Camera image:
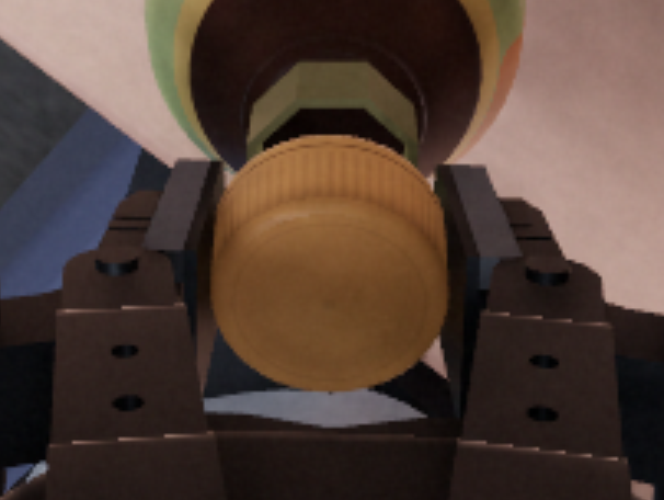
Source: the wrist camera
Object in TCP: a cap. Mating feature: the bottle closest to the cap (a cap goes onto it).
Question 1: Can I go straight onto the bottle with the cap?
No. Tilt the cap's back end 3° toward the camera, pivoting on its leading end. Shift the cap 3.1 mm toward the camera. Then guide it straight on.

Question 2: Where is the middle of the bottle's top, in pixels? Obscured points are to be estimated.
x=333, y=176

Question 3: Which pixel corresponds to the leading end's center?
x=329, y=230

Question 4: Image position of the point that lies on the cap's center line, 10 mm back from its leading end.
x=329, y=274

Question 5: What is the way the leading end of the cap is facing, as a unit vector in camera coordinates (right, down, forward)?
[0.04, -0.43, 0.90]

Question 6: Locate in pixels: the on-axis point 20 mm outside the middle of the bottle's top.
x=331, y=252

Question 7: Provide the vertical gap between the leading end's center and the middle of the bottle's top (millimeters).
9.6

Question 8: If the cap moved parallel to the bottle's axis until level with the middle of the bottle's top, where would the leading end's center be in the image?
x=330, y=195

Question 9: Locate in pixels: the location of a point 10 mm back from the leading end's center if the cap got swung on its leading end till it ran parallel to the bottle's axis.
x=328, y=270

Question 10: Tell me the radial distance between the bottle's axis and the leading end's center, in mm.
3.1
